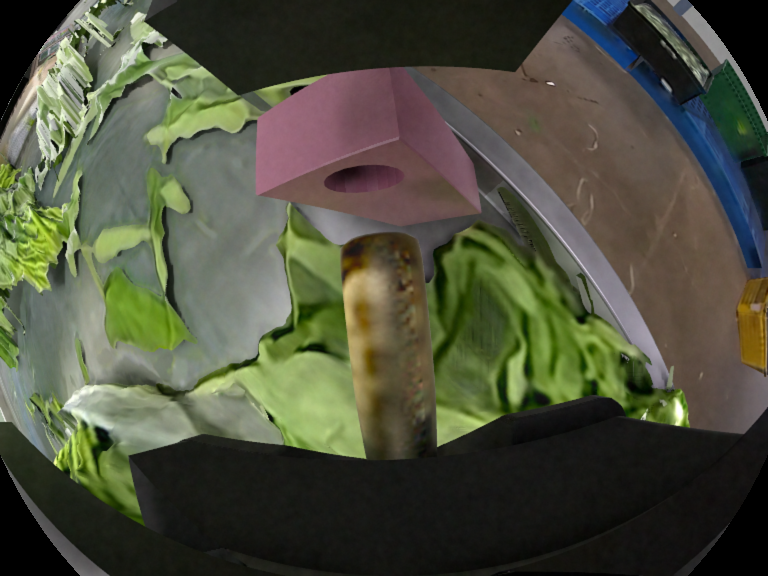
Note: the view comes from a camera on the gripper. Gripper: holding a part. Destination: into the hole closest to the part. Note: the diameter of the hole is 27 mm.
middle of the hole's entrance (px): [364, 180]
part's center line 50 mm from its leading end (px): [395, 395]
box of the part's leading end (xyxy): [341, 230, 416, 247]
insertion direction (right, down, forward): [-0.10, -0.99, -0.03]
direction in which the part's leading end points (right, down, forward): [-0.11, -0.99, 0.04]
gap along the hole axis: 21.1 mm
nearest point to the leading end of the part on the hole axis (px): [370, 241]
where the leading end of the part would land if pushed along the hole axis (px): [372, 177]

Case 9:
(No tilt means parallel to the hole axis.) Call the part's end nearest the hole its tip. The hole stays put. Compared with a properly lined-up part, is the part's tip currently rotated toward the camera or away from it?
The tip is rotated 4.6° away from the camera.

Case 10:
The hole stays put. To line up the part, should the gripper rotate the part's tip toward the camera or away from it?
Rotate the tip 4.6° toward the camera.

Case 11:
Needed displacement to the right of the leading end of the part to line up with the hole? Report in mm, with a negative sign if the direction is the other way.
-2.8
